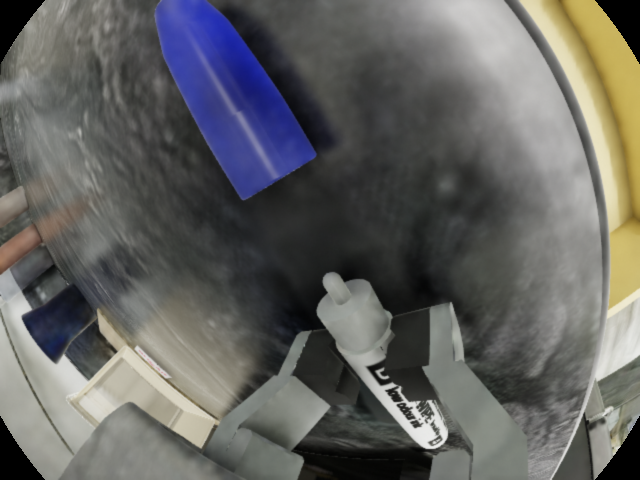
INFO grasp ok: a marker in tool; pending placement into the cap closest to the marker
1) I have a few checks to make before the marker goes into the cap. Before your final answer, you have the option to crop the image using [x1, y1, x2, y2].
[120, 100, 410, 390]
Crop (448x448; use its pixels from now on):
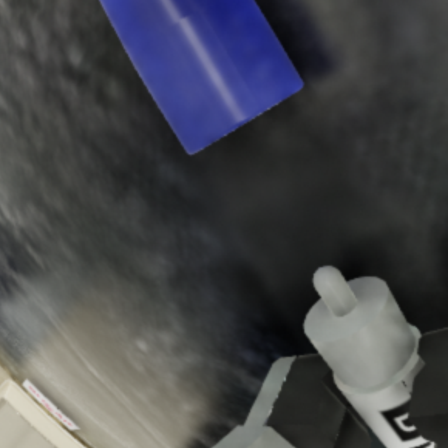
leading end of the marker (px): [320, 268]
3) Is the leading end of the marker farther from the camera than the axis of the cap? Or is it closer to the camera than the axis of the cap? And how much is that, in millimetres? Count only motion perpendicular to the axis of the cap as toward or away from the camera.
Unclear from this view: probably between 22 mm closer and 4 mm farther. I'd look again from closer, or from another side.
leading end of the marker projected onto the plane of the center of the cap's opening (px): [233, 129]
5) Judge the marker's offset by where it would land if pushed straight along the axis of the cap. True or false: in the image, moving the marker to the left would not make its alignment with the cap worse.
False
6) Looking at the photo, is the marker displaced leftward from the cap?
Yes
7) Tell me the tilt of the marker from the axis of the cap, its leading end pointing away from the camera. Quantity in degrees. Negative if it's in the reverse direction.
+1
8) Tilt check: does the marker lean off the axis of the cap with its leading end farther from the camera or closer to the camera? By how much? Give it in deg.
1 deg farther
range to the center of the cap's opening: 5.2 cm
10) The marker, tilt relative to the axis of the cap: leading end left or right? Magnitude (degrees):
0 deg
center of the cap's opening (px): [246, 119]
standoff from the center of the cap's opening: 22 mm
